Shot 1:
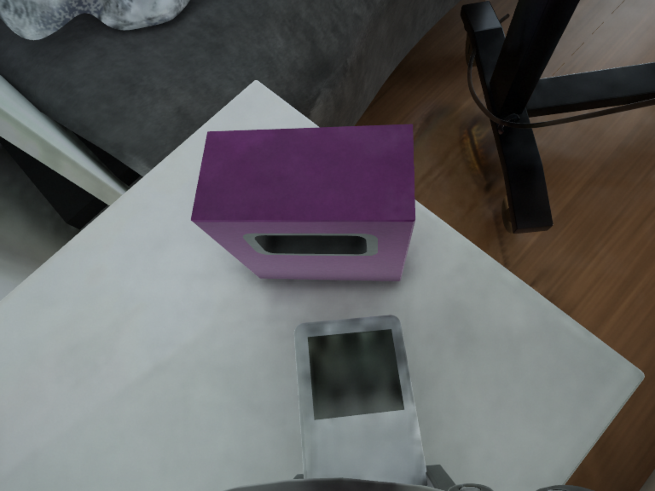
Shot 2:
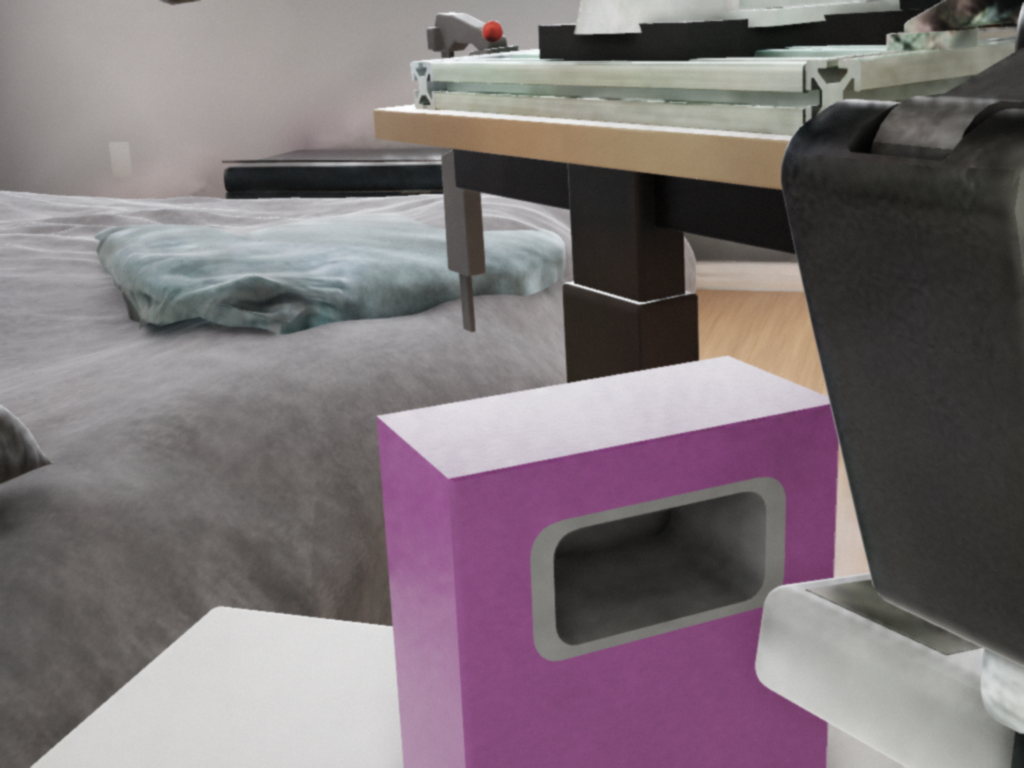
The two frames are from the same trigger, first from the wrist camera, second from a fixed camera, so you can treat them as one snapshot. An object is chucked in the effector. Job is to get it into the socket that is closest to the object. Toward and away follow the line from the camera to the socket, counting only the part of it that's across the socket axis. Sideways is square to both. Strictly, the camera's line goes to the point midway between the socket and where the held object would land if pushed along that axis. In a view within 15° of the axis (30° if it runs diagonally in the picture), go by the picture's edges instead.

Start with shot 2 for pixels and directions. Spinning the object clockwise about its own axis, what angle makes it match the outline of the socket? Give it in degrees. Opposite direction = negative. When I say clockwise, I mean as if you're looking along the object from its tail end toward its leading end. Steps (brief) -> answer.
Across its leading end, its midline runs from (828, 661) to (842, 573)
Matched to the socket, that would run from (834, 659) to (836, 575)
So it's rolled about 10° clockwise
So: -10

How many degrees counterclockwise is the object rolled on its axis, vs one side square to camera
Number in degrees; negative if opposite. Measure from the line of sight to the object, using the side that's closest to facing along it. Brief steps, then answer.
Across its leading end, its midline runs from (828, 661) to (842, 573)
Square to the camera, that would run from (816, 660) to (854, 575)
So it's rolled about 24° counterclockwise
So: 24

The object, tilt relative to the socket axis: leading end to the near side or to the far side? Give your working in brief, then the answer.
If it were straight, the object would be seen about 46° from end-on
It's seen about 53° from end-on
Its tail end leans 53 - 46 = 7° to the far side, so its leading end points to the near side
So: Near side

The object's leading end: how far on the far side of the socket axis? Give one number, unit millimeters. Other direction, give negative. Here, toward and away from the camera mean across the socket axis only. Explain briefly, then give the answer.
Shot 2: leading end at (835, 617), socket at (664, 566)
Shot 1: leading end at (345, 321), socket at (312, 245)
Let g be the gap along the axis, d the offset away from shot 2's camera, and s the offset downward in shot 2
s ≈ -10.3 mm
In shot 2 it looks 29.3 mm out along the axis: 0.63 g + 0.78 d + 0.03 s = 29.3
In shot 1 it looks 29.5 mm out along the axis: 0.95 g + 0.16 d + 0.28 s = 29.5
Solving: g = 32.1 mm, d = 12.1 mm
So: 12.1

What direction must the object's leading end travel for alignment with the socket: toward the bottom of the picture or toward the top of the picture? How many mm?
Down, 10.3 mm

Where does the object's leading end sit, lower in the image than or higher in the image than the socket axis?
Higher

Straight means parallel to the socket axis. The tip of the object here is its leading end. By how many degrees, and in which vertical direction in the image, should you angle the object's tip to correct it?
7° up

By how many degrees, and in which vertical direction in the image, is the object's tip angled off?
7° down
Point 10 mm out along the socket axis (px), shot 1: (310, 267)
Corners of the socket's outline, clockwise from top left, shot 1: (251, 235), (365, 235), (367, 254), (267, 253)
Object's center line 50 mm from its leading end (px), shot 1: (362, 462)
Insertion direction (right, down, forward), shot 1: [0.05, -0.94, 0.33]
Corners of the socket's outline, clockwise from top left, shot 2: (552, 534), (766, 486), (764, 595), (556, 650)
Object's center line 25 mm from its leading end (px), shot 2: (953, 673)
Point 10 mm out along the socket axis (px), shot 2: (691, 586)
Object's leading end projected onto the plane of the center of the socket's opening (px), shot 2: (732, 550)
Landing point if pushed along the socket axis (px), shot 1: (348, 245)

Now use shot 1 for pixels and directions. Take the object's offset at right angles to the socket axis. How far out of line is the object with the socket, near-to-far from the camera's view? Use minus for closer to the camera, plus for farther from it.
-2.0 mm

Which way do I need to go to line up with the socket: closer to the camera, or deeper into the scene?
Deeper into the scene.
